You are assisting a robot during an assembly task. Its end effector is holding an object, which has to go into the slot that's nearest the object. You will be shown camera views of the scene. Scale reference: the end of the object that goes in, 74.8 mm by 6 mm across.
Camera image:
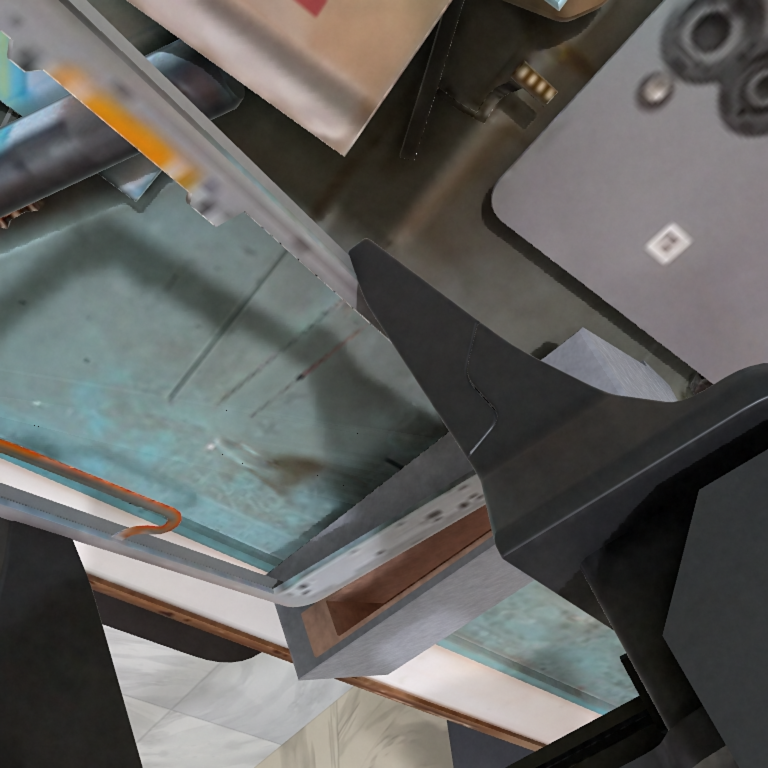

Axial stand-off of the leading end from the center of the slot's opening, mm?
9.5 mm
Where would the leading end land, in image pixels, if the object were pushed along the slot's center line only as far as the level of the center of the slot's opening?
[440, 534]
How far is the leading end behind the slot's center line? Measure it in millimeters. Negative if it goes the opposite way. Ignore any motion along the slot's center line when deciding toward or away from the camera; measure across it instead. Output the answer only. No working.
-0.8
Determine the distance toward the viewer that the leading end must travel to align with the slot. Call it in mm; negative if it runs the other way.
-0.8
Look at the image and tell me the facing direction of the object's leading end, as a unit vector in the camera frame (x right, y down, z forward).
[0.50, 0.39, 0.78]
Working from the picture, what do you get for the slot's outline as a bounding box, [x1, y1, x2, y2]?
[325, 438, 569, 637]
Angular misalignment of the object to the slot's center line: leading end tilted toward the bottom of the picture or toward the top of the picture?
down
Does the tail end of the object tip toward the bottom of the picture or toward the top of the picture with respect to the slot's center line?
up
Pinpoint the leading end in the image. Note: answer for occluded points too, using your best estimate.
[418, 531]
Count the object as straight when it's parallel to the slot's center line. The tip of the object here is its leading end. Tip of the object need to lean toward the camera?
Yes
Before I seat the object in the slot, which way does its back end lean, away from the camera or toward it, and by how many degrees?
Toward the camera, by 7 degrees.
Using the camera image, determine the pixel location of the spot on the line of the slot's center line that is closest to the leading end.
[414, 541]
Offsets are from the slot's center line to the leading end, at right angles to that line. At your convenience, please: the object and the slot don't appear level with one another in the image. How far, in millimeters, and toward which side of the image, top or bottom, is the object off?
Toward the top, 2.5 mm
